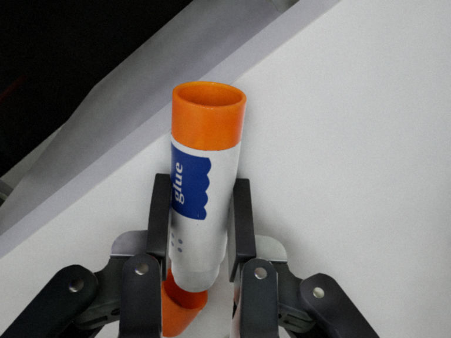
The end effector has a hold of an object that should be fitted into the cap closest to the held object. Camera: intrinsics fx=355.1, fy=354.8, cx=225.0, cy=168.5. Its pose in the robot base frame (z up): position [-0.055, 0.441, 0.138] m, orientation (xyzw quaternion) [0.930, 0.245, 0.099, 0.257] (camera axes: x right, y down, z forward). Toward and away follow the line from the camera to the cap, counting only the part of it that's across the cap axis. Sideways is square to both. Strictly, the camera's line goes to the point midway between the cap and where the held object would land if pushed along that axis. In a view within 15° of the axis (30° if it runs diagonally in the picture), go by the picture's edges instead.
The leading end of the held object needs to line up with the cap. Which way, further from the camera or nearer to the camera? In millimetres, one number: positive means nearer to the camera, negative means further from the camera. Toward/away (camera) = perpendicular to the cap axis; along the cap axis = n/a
0
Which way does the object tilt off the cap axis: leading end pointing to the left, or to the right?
Right
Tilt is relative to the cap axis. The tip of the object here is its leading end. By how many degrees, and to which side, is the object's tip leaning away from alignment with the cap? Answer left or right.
21.5 degrees, right
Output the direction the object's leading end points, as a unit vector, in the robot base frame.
[0.42, -0.91, -0.01]
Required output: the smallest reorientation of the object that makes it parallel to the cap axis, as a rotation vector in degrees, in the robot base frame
[0, 0, -25]
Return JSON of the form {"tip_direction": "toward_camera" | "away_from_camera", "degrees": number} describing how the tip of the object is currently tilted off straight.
{"tip_direction": "away_from_camera", "degrees": 12.2}
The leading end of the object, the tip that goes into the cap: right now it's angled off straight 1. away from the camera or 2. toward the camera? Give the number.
1
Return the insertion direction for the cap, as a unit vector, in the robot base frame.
[0.00, -1.00, 0.00]
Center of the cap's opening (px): (185, 287)
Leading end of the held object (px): (194, 275)
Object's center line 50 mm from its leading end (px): (201, 194)
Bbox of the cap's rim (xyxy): [163, 268, 205, 309]
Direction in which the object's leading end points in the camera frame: [-0.10, 0.84, 0.53]
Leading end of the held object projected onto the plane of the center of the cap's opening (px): (185, 287)
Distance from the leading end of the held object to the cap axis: 0 mm
